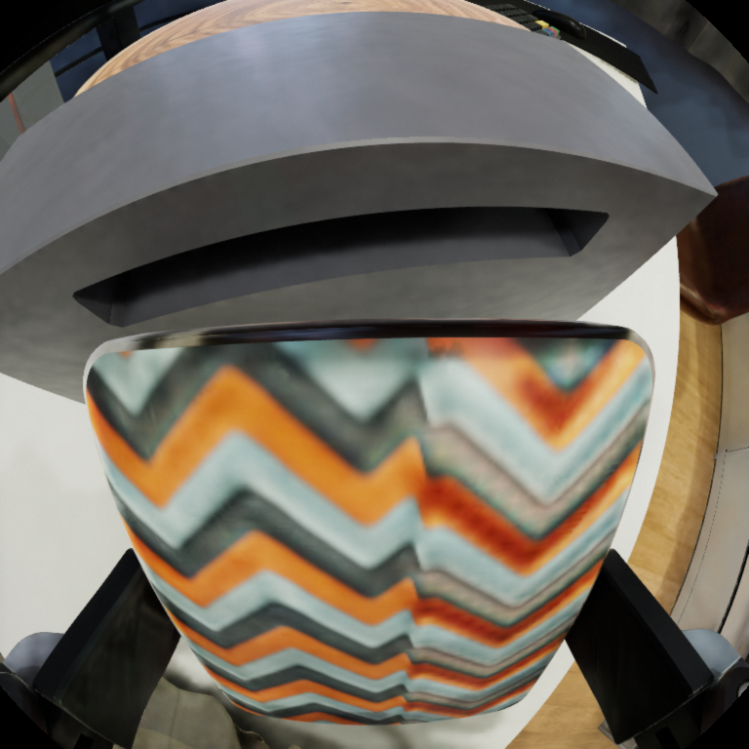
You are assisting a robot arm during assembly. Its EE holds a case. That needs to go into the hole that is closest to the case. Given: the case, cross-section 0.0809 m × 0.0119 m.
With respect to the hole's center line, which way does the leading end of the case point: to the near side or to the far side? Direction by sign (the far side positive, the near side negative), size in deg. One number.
-28

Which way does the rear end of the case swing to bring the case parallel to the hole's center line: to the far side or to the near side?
near side

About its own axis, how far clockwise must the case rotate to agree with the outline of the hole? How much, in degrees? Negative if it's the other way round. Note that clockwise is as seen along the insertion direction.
4

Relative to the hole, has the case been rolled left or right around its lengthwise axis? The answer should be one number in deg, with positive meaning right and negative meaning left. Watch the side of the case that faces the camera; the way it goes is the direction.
-4

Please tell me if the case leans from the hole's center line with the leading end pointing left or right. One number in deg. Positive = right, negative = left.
9

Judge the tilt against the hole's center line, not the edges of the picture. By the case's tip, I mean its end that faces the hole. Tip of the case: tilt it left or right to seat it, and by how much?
Left by 9°
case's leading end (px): (362, 320)
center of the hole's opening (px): (350, 249)
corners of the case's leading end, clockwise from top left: (83, 343), (134, 333), (601, 321), (652, 329)
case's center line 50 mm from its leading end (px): (372, 613)
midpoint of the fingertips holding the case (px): (372, 570)
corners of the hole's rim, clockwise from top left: (67, 295), (613, 213), (576, 256), (116, 329)
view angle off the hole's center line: 53 deg
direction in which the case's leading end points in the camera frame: [-0.02, -0.98, -0.21]
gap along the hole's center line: 10.6 mm
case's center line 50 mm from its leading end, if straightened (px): (439, 712)
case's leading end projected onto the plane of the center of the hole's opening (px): (348, 249)
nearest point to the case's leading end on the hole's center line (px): (364, 320)
